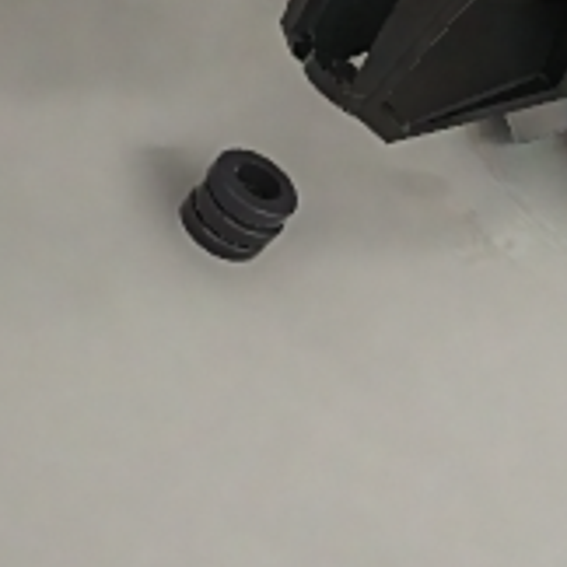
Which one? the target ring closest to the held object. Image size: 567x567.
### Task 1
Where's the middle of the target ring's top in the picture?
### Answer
(259, 180)

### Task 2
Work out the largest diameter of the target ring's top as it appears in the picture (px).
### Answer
94 px

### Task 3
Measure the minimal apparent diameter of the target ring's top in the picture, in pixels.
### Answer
50 px

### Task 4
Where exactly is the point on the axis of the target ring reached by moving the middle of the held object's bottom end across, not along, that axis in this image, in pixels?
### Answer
(341, 92)

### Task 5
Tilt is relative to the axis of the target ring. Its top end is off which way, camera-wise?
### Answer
Away from the camera.

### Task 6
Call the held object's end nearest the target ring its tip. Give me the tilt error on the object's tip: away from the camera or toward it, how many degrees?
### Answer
Toward the camera, 12.0°

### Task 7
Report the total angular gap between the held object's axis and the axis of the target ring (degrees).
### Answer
12.1°

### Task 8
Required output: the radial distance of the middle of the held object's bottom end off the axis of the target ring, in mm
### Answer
0 mm
